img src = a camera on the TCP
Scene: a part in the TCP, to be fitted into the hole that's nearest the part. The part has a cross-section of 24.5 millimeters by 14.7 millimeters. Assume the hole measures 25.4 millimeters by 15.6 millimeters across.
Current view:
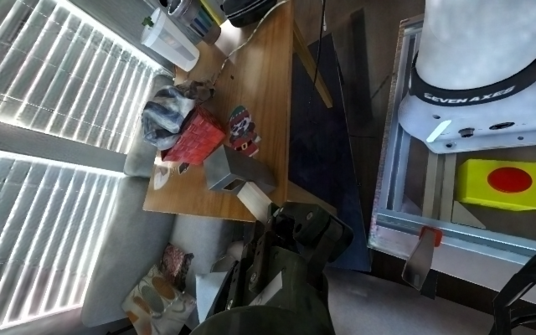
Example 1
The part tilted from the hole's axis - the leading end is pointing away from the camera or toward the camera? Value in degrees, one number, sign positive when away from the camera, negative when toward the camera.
+5

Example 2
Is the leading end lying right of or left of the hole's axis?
Right

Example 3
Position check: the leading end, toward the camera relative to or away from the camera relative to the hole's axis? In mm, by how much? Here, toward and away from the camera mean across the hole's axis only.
Unclear from this view: probably between 5.0 mm away and 18.0 mm away. A closer look or another angle would help.

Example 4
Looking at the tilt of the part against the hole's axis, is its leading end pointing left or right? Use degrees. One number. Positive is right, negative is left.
-23

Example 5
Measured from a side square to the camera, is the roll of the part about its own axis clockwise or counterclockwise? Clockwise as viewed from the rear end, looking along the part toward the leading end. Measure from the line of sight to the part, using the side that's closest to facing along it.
Counterclockwise

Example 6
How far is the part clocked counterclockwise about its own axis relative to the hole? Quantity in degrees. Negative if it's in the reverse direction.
0

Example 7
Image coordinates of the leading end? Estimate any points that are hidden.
(244, 188)

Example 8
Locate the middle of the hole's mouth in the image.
(233, 184)

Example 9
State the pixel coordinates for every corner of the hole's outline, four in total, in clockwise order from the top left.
(222, 188), (236, 178), (244, 181), (231, 190)

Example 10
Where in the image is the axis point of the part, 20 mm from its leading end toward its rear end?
(254, 198)

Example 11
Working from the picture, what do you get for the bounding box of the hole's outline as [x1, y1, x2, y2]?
[222, 178, 244, 190]

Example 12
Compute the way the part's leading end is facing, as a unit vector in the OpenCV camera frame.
[-0.67, -0.60, 0.43]

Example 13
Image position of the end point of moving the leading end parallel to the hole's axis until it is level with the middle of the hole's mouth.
(243, 184)

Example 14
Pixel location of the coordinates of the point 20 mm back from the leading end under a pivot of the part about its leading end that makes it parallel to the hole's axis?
(248, 202)
